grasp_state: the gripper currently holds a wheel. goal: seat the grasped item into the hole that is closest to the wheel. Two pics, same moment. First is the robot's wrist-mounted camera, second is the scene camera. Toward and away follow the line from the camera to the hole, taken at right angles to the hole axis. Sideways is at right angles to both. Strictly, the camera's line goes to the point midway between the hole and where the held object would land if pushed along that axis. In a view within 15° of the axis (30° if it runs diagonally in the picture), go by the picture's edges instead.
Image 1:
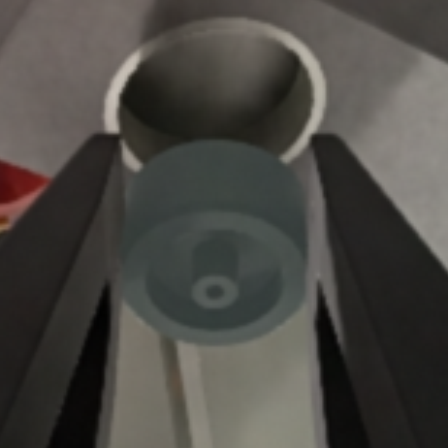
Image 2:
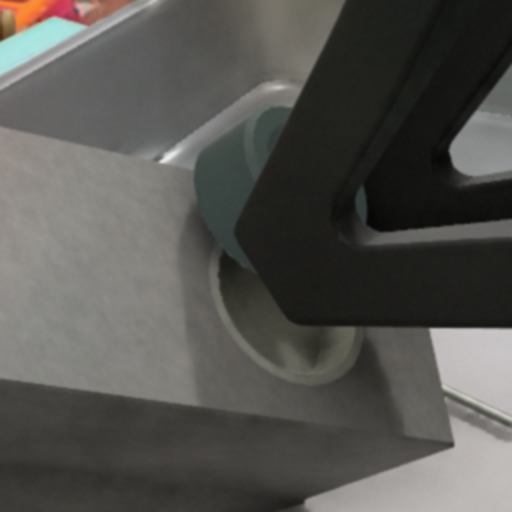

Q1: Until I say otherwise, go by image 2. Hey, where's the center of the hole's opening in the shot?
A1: (288, 296)
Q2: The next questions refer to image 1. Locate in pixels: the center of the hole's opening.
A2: (216, 109)
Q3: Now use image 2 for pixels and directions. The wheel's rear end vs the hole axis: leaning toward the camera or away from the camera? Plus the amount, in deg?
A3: 8° away
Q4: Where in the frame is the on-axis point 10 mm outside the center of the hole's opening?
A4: (337, 266)
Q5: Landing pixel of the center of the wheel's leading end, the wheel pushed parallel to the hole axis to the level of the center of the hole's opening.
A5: (238, 219)
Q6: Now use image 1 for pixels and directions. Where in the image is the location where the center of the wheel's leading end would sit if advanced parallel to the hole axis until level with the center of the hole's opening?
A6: (212, 190)
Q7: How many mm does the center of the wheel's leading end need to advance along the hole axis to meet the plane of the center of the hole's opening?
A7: 2.7 mm
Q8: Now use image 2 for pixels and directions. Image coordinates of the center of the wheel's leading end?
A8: (250, 210)
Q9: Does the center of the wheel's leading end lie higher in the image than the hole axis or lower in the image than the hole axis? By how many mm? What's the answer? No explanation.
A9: 12.3 mm higher
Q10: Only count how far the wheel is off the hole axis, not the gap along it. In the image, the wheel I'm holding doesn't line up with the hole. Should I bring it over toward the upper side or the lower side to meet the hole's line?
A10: lower
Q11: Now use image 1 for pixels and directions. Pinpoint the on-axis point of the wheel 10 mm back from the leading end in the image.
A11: (214, 274)
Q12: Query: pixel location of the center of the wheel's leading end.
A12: (215, 208)
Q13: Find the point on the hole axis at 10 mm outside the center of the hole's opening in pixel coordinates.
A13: (229, 172)
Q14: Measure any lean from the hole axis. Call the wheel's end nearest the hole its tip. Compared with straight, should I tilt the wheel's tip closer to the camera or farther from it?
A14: Closer to the camera.
